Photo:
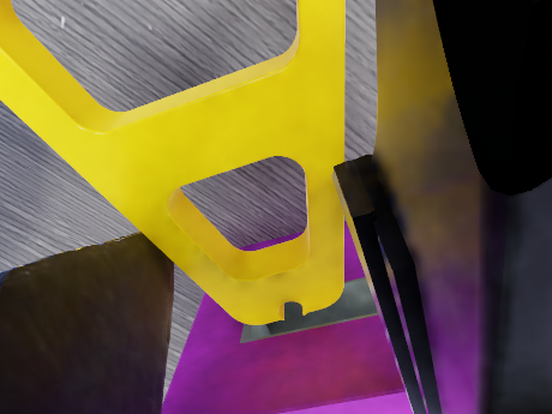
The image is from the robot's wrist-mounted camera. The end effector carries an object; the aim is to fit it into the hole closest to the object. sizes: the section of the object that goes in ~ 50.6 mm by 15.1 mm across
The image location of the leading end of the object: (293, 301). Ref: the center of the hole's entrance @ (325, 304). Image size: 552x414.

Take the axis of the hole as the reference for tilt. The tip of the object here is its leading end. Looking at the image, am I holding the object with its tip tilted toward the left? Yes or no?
No
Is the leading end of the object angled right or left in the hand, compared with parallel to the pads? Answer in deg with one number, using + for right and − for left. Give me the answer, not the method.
0.4
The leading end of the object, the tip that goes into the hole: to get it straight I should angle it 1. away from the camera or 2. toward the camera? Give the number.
2
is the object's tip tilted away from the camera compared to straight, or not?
yes
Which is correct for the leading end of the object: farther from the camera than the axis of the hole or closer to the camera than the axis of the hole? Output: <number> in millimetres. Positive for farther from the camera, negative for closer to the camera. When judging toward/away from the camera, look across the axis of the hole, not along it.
-8
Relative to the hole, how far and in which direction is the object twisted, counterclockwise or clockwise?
It's twisted 3.3° counterclockwise.
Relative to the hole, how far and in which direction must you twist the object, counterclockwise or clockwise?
Twist it 3.3° clockwise.
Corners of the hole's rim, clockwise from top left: (256, 303), (398, 271), (408, 306), (249, 339)
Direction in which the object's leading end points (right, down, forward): [0.32, 0.79, 0.53]
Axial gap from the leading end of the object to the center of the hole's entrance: 12 mm
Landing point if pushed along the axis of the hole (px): (304, 328)
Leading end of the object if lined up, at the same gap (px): (315, 278)
